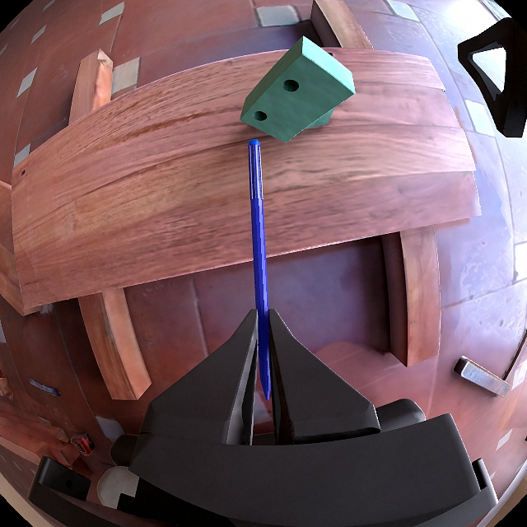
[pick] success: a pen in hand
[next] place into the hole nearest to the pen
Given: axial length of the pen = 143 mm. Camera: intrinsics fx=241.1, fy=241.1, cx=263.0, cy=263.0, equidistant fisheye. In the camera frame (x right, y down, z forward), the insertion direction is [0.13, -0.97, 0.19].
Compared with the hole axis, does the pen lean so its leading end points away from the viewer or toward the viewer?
toward
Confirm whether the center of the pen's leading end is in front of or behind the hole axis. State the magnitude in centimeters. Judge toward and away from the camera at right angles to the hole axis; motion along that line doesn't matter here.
0.75 cm in front
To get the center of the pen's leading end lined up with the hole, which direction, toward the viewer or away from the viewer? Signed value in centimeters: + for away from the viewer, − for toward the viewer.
0.75
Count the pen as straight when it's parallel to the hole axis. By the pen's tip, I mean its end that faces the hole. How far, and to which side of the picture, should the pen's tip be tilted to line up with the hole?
11° to the right
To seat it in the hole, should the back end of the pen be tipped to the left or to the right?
left
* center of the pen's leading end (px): [253, 141]
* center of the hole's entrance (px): [260, 116]
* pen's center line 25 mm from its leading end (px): [255, 179]
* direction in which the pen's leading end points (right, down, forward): [-0.05, -1.00, 0.08]
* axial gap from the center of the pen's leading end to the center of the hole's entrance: 2.98 cm
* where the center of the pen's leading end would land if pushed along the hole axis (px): [260, 108]
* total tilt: 12°
